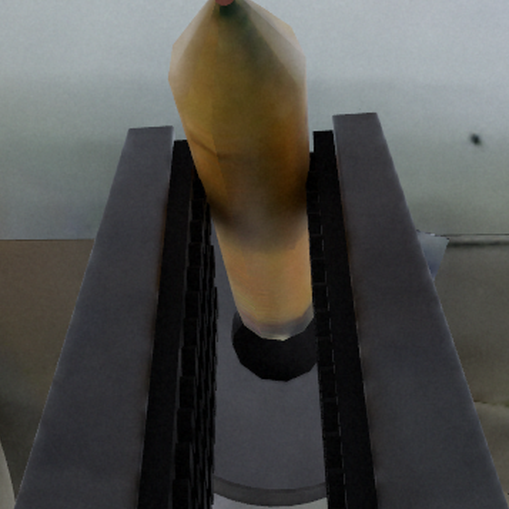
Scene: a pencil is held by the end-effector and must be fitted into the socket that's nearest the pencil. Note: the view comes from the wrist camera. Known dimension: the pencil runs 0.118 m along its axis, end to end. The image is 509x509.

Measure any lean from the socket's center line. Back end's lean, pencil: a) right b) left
b

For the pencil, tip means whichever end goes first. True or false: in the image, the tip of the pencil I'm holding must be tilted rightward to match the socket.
False

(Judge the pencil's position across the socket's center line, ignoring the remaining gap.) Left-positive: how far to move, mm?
-1.1 mm

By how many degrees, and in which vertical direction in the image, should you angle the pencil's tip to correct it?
4° down

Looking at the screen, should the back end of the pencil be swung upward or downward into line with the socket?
upward

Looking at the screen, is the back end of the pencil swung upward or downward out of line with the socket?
downward

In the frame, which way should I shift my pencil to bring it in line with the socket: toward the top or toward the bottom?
top

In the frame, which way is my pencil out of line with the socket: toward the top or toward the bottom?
bottom
